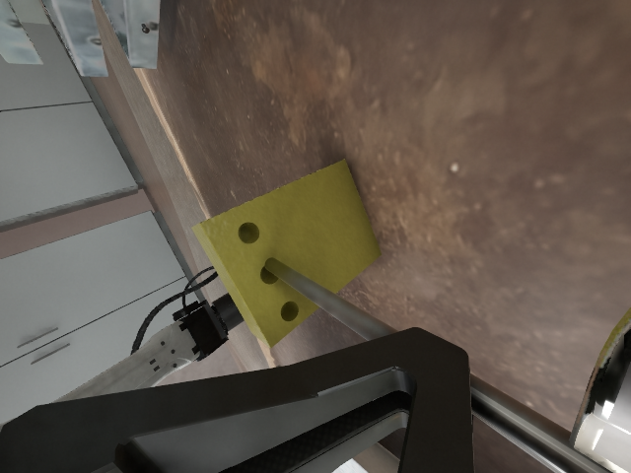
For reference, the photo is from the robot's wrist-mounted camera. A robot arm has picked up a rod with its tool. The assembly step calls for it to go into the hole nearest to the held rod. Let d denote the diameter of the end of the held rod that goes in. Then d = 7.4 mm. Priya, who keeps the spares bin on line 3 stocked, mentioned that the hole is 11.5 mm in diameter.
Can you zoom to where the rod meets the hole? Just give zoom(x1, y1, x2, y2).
zoom(220, 210, 320, 310)
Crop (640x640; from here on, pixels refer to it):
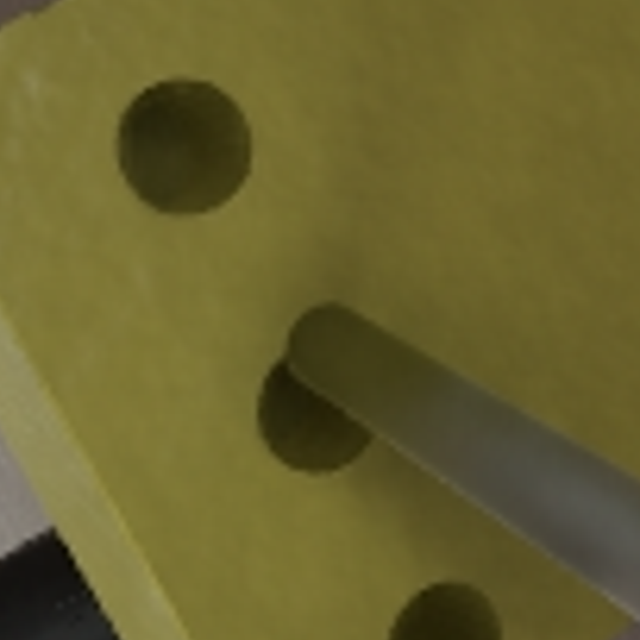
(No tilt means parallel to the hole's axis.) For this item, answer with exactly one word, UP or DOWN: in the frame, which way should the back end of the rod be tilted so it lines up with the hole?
UP
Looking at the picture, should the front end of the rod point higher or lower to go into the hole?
lower
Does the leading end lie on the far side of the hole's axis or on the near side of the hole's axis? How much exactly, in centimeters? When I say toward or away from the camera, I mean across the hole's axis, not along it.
Near side, 0.2 cm
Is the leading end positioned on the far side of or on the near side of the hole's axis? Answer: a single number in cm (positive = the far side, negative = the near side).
-0.2
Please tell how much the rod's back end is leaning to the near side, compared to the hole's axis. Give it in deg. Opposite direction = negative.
-6.2
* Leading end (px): [319, 340]
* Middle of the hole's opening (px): [321, 406]
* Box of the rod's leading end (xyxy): [279, 299, 358, 381]
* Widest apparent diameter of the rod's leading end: 88 px
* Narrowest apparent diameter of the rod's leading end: 73 px
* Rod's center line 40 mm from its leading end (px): [590, 514]
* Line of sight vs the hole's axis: 24.0 deg
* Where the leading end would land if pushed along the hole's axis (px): [312, 339]
